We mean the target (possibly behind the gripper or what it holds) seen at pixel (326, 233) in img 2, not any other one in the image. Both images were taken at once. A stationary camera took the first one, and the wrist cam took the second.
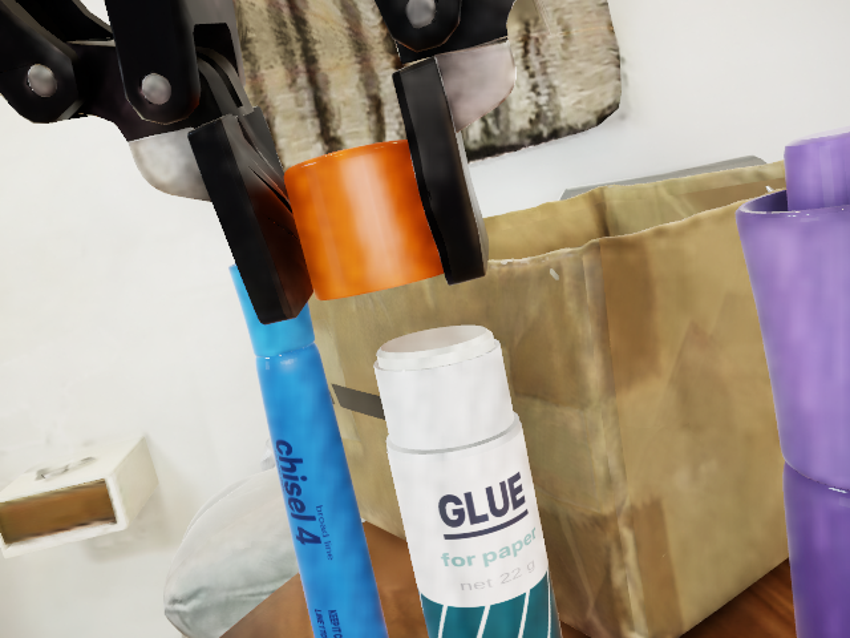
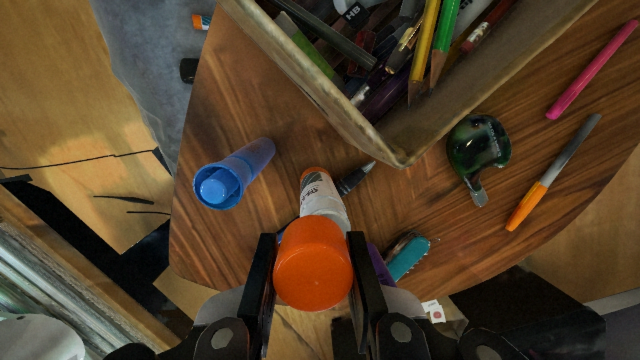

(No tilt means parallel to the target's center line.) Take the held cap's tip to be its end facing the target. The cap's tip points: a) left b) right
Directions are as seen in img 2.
b
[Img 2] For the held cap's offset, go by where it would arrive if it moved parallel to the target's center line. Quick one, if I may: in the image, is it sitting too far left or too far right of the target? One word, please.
left
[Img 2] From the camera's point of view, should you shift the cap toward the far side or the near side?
The far side
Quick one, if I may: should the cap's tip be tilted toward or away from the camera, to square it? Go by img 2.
Toward
